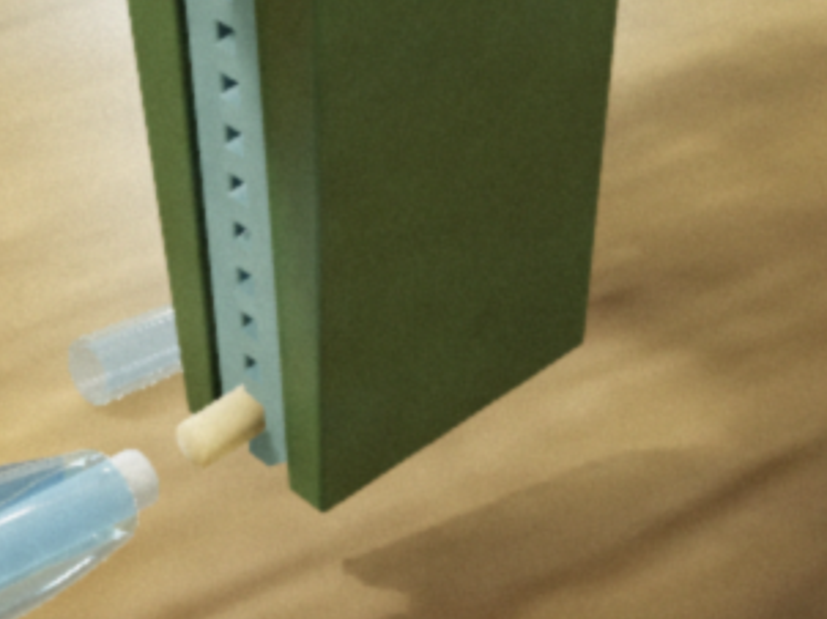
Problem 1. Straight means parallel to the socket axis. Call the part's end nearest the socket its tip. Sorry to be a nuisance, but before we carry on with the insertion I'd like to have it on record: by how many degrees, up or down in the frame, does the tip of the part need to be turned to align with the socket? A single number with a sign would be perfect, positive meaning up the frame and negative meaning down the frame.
+5°

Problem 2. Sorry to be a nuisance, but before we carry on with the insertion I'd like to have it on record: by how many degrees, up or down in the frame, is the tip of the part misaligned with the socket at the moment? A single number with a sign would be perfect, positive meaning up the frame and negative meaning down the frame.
-5°

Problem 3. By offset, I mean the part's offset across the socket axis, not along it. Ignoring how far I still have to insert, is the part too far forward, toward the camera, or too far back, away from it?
It's too far forward.

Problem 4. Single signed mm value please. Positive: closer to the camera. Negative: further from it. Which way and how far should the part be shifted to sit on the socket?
-2.7
